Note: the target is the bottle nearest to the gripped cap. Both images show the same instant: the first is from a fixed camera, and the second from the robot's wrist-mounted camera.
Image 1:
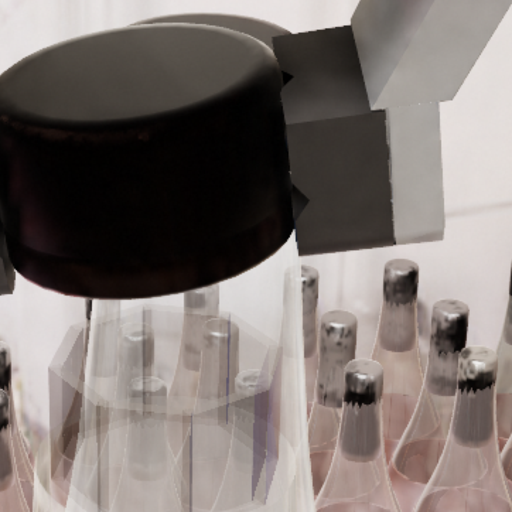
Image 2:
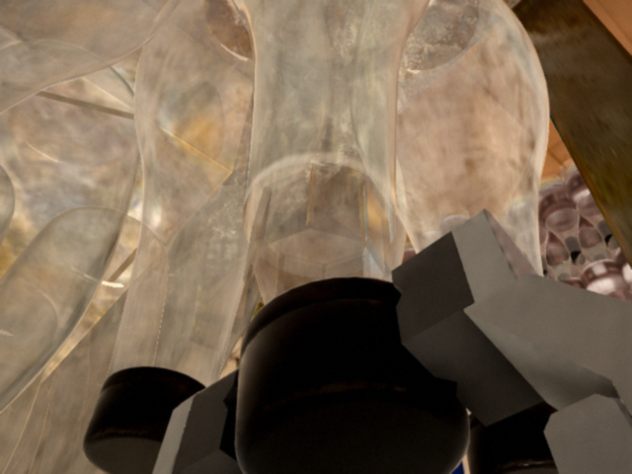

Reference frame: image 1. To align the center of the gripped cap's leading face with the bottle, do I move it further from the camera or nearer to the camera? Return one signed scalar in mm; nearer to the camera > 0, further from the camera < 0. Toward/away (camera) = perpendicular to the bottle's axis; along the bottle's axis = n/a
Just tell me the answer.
5
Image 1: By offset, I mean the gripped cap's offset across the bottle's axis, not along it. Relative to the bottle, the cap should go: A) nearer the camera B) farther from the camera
A
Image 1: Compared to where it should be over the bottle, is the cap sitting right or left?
left
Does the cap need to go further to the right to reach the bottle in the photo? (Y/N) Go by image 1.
Y
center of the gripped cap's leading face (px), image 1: (151, 232)
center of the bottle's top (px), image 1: (166, 356)
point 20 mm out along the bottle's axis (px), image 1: (167, 178)
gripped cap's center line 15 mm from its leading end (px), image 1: (132, 95)
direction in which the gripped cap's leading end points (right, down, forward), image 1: [0.14, 0.88, 0.46]
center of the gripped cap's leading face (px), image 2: (341, 349)
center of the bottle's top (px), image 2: (316, 277)
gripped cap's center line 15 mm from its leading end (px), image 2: (352, 440)
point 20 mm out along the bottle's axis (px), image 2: (311, 386)
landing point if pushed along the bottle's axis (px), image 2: (341, 288)
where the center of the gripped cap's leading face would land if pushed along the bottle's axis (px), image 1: (151, 335)
